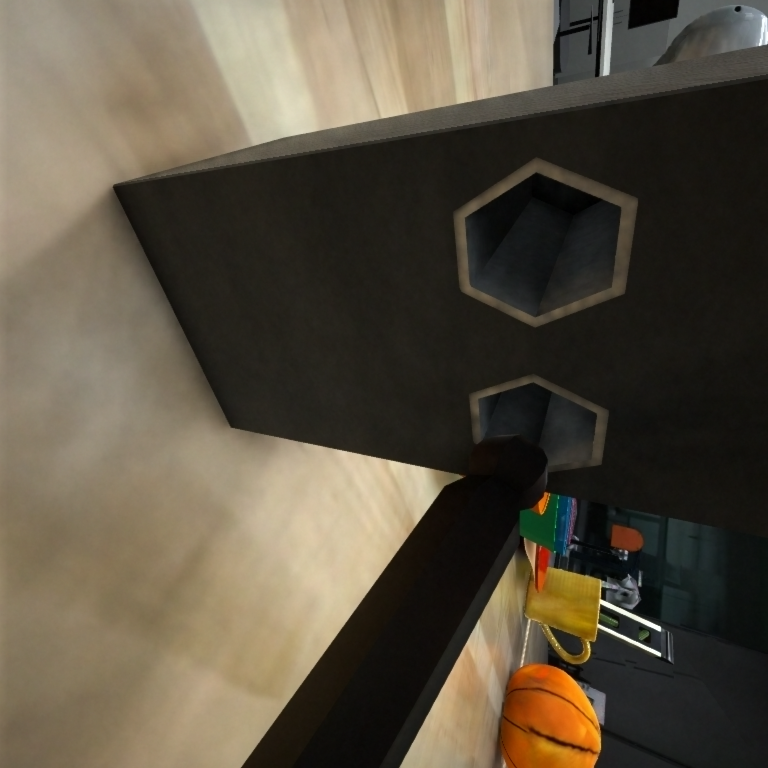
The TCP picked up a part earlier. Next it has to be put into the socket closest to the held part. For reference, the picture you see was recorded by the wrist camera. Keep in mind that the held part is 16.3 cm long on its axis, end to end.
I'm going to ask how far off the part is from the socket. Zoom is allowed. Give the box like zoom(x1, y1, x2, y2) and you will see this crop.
zoom(310, 290, 740, 720)
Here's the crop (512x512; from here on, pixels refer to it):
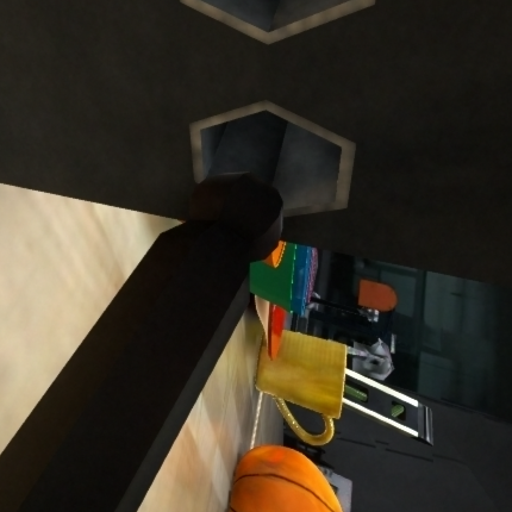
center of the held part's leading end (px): (251, 190)
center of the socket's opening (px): (266, 164)
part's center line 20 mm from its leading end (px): (153, 344)
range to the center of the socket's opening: 5.9 cm
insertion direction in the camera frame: [0.42, -0.57, 0.71]
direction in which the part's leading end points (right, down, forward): [0.60, -0.57, 0.56]
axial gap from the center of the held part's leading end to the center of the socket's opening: 3 mm
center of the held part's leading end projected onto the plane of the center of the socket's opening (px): (256, 172)

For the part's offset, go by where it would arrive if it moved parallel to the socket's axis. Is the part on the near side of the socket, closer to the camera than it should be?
No

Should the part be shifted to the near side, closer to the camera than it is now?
Yes

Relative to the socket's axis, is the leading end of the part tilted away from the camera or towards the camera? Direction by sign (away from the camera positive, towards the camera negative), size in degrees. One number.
-6

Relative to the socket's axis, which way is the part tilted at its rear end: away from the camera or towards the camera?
away

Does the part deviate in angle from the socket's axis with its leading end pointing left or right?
right

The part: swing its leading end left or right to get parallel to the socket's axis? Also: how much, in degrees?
12 deg left

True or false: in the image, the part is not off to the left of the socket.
False

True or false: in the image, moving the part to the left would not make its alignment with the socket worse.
False
